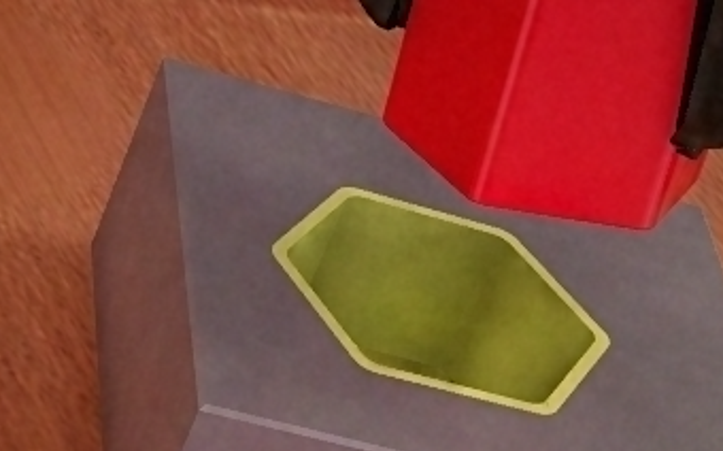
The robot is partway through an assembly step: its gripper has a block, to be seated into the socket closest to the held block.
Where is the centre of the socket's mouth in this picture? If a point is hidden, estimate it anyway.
[439, 296]
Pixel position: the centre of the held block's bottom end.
[538, 150]
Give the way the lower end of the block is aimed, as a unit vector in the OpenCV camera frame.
[-0.24, 0.84, 0.49]
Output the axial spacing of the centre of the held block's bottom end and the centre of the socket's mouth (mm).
24.2 mm
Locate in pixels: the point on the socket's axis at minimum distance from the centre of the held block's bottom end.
[509, 147]
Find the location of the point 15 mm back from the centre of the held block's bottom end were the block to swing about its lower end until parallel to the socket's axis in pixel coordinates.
[584, 53]
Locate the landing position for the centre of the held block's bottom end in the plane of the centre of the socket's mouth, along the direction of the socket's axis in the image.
[468, 297]
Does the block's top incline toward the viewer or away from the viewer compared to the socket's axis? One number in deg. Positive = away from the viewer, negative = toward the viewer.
2.2
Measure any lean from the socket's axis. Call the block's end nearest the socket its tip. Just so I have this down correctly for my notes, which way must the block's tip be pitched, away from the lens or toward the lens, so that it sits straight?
Away
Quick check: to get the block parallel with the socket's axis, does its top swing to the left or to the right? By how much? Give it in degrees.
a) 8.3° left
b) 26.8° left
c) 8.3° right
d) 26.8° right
c
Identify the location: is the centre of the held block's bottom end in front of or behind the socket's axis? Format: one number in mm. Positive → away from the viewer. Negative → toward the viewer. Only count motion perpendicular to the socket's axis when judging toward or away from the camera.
3.0
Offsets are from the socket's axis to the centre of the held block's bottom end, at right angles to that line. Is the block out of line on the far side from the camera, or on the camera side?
On the far side from the camera, 3.0 mm.
